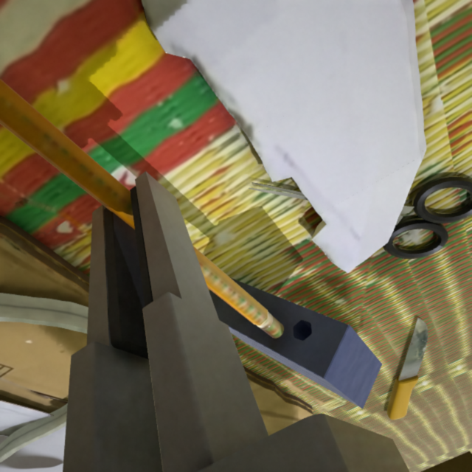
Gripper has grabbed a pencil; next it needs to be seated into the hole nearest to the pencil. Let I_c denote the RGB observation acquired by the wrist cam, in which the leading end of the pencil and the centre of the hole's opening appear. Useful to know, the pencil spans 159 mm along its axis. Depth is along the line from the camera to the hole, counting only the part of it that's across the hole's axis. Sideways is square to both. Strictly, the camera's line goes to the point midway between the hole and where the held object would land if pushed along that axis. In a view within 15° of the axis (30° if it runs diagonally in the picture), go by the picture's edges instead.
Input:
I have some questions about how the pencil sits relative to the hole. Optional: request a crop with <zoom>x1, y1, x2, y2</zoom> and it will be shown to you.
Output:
<zoom>220, 270, 330, 380</zoom>
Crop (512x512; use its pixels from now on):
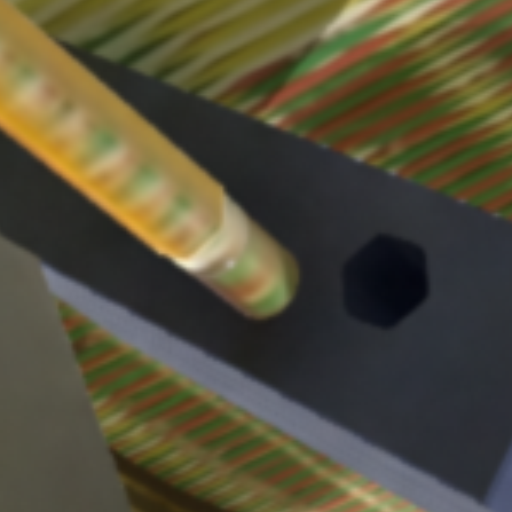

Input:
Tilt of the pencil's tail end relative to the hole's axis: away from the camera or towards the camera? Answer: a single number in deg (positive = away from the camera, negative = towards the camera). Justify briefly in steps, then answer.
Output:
If it were straight, the pencil would be seen about 34° from end-on
It's seen about 40° from end-on
Its tail end leans 40 - 34 = 6° away from the camera, so its leading end points towards the camera
So: 6

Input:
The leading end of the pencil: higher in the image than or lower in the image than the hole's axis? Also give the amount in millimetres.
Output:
lower, 7.1 mm

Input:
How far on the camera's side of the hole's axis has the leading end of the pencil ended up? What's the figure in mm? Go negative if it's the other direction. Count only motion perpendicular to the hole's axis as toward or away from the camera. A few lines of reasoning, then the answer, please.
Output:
Leading end at (271, 287), hole at (384, 280)
Gap along the axis ≈ 3.5 mm
Pushed straight in, it lands at (288, 301)
Its miss has a component of 61.2 px away from the camera
Scale that way ≈ 9.65 px/mm
Offset = 61.2 / 9.65 = 6.3 mm
So: -6.3
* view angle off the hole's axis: 32°
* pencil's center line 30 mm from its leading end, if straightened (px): (101, 147)
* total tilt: 6°
